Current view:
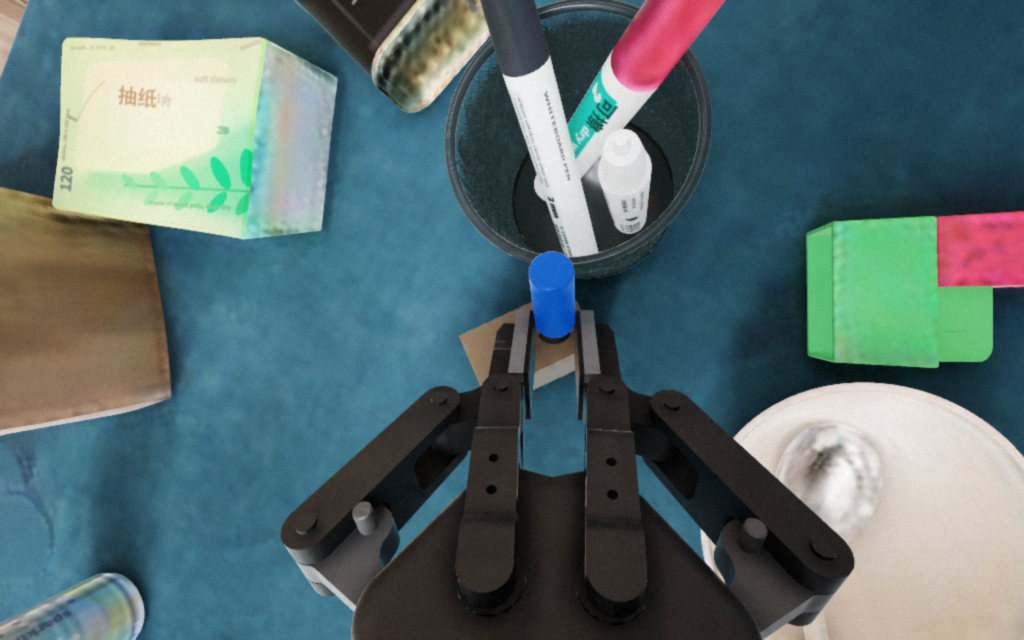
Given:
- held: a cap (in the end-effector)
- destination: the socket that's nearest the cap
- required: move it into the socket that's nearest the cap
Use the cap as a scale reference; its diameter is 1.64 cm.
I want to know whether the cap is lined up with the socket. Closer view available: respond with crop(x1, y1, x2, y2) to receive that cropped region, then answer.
crop(470, 260, 610, 400)
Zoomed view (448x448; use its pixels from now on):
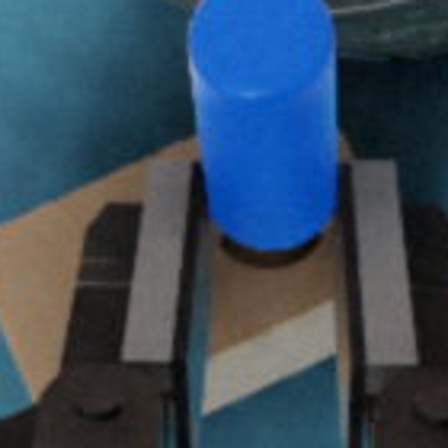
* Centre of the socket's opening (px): (268, 210)
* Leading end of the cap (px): (271, 188)
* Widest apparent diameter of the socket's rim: 123 px
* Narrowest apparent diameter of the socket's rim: 116 px
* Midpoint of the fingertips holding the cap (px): (271, 256)
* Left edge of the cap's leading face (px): (205, 193)
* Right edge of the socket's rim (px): (329, 205)
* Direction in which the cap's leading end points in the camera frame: [0.11, 0.37, 0.92]
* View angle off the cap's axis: 21.7 degrees
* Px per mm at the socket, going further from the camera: 6.8
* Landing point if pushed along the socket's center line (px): (275, 247)
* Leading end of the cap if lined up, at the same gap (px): (263, 146)
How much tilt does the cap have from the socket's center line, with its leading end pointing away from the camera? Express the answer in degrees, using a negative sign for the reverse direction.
-3.7
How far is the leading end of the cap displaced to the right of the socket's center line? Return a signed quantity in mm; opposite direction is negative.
0.6
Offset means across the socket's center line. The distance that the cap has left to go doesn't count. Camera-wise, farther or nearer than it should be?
Nearer
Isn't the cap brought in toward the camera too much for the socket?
Yes
